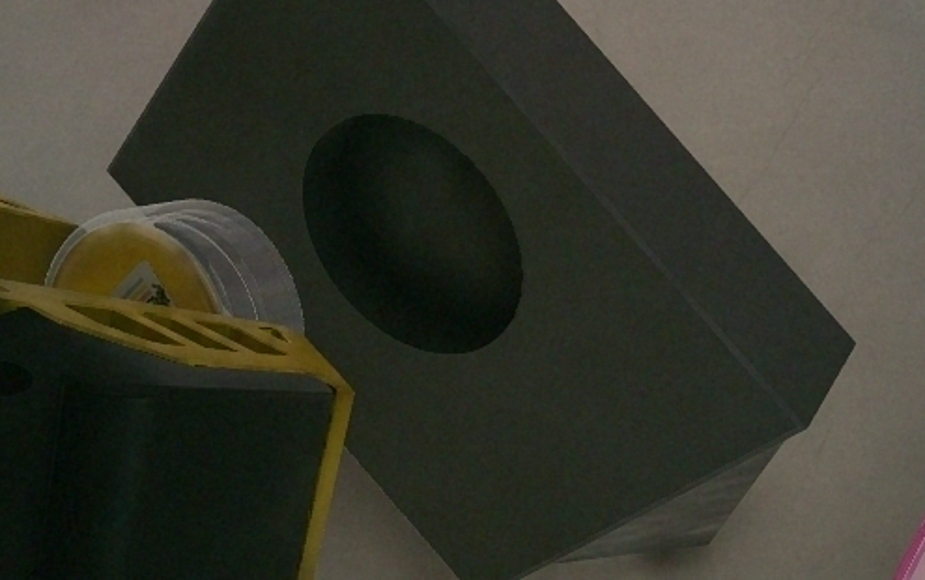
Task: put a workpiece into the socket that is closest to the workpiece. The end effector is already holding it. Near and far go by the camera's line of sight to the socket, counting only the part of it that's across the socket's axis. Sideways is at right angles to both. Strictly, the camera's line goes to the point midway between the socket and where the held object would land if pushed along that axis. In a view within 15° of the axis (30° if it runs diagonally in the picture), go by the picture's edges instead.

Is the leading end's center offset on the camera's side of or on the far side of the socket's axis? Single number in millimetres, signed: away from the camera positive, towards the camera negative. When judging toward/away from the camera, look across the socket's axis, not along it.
+31.2
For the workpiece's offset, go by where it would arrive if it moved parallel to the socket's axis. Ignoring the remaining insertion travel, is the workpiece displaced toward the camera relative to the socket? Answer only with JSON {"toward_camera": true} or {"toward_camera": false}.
{"toward_camera": false}
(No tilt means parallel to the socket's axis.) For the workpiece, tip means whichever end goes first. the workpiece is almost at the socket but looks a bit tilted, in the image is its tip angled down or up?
its tip is angled down.
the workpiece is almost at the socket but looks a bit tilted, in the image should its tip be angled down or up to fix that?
its tip should be angled up.
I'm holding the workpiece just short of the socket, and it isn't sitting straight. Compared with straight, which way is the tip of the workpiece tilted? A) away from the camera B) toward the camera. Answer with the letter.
A
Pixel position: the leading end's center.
(203, 324)
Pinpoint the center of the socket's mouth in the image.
(407, 238)
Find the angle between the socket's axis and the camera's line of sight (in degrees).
47°
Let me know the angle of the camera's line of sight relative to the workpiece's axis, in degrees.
43°
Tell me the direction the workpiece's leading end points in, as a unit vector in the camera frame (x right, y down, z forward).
[0.45, -0.10, 0.89]
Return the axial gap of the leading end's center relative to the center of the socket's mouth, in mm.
16.0 mm
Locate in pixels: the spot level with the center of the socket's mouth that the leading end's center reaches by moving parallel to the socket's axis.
(272, 275)
